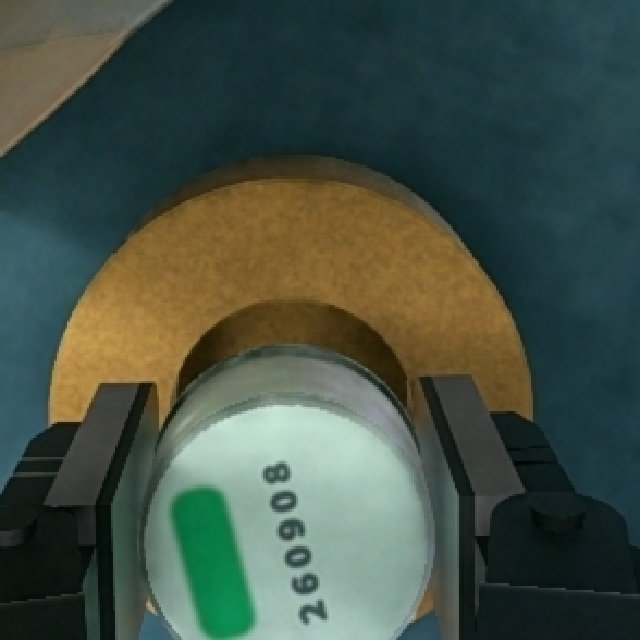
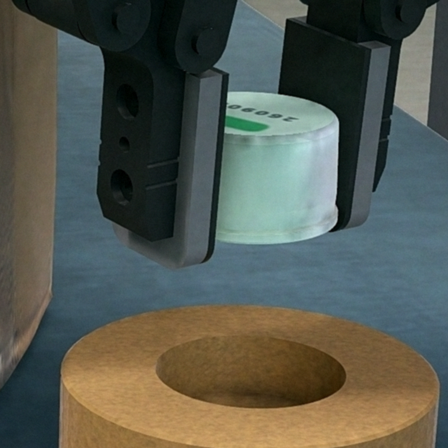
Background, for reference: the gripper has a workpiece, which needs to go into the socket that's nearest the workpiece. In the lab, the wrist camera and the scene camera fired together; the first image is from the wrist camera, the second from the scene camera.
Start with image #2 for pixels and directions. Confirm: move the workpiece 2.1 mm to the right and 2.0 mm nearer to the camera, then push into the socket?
Yes. It's already straight, so go ahead.
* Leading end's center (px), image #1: (287, 477)
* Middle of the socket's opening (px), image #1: (291, 419)
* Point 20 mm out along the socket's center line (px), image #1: (290, 469)
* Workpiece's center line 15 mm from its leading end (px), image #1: (286, 526)
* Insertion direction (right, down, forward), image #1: [-0.01, -0.05, 1.00]
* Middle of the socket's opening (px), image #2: (250, 370)
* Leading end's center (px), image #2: (247, 216)
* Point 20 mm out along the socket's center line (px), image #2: (255, 272)
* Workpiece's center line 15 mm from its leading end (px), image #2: (251, 140)
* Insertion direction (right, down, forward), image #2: [-0.05, 0.94, 0.34]
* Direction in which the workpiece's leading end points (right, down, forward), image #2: [-0.05, 0.94, 0.33]
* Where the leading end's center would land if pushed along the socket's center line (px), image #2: (240, 366)
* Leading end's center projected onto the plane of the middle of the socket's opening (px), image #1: (289, 400)
